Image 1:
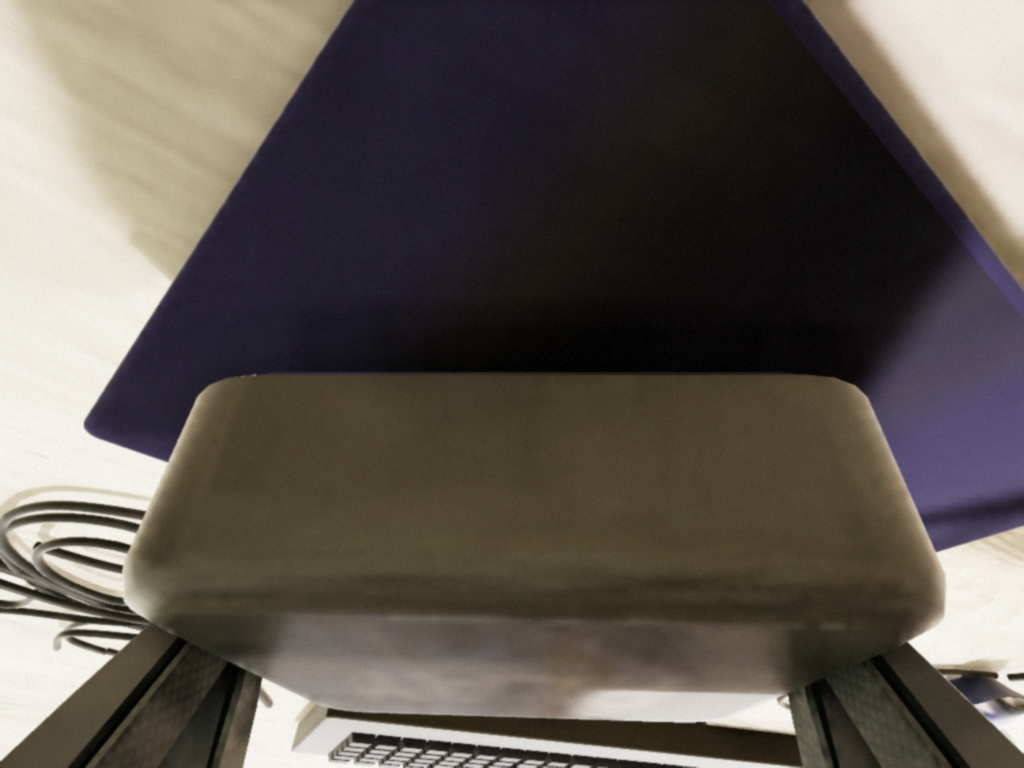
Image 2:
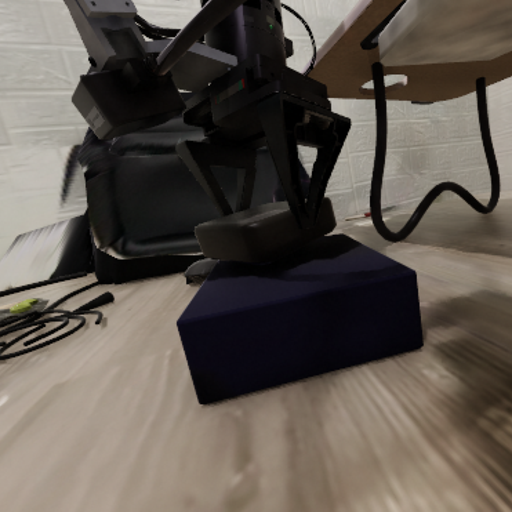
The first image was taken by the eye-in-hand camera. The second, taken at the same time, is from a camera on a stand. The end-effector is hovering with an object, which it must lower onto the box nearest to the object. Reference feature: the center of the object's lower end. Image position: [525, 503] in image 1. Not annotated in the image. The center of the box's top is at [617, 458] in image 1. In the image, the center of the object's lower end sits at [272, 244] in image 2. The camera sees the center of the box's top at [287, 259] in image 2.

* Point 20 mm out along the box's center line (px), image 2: [283, 234]
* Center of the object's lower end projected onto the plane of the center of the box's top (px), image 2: [275, 257]
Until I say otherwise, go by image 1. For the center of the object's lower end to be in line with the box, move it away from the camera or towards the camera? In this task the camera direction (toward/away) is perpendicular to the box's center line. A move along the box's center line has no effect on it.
Away
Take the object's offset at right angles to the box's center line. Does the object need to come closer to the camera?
No.
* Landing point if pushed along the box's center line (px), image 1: [527, 451]
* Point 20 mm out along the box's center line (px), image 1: [628, 554]
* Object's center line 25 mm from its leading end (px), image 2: [264, 214]
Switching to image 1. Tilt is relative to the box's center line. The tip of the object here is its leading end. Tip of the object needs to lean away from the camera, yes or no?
Yes
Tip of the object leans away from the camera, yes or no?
No
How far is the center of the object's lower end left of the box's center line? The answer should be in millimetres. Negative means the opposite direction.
17
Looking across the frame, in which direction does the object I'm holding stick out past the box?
To the left.
